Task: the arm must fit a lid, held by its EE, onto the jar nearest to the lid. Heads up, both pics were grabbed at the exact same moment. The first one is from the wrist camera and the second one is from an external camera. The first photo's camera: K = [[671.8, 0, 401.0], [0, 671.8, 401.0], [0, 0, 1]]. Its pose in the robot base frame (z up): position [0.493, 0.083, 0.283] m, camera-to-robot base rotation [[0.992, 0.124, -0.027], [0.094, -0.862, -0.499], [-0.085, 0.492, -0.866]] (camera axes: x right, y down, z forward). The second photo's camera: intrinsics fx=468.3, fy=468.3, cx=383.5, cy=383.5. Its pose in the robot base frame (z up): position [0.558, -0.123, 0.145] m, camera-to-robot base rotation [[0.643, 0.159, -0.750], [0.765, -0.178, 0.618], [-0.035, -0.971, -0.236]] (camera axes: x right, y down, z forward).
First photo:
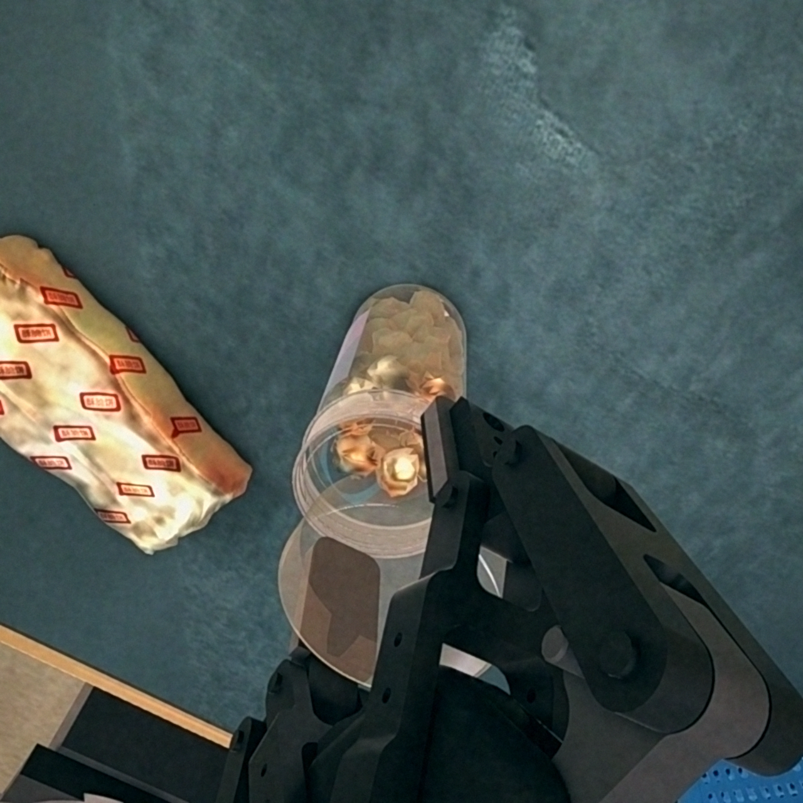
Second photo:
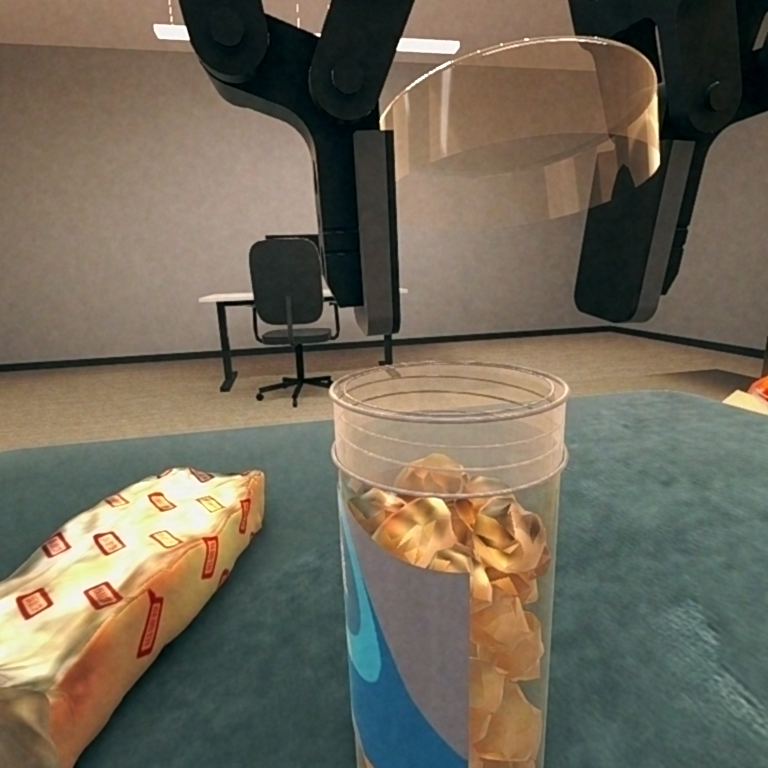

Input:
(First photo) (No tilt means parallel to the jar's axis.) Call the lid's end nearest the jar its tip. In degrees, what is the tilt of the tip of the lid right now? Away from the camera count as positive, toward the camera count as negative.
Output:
+5°
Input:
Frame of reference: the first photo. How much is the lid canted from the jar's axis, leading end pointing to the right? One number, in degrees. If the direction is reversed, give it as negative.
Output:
9
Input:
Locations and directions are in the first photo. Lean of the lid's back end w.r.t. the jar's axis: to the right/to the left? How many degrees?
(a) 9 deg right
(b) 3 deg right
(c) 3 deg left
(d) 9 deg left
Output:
d
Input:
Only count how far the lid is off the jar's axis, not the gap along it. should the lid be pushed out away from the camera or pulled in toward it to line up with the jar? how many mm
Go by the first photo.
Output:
pushed out away from the camera, 9.9 mm
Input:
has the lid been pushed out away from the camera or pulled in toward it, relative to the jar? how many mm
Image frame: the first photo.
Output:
pulled in toward the camera, 9.9 mm
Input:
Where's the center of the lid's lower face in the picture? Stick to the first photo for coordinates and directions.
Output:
[403, 565]
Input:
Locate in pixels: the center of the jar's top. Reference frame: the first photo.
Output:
[380, 491]
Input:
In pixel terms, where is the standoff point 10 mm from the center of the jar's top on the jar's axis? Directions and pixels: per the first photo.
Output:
[376, 512]
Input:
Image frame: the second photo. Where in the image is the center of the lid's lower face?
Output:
[510, 194]
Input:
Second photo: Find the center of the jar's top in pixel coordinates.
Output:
[445, 382]
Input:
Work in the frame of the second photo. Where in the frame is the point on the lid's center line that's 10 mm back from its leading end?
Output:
[507, 146]
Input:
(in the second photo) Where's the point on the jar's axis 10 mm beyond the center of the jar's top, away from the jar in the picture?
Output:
[445, 340]
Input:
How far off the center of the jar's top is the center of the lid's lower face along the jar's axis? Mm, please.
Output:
40.7 mm
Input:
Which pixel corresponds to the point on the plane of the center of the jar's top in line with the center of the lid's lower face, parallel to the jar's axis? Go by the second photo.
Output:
[505, 382]
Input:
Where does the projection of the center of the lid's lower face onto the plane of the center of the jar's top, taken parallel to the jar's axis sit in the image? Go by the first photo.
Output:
[414, 470]
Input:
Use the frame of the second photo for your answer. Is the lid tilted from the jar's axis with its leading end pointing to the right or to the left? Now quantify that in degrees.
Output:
4 deg right
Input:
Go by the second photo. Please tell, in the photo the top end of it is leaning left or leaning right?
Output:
left
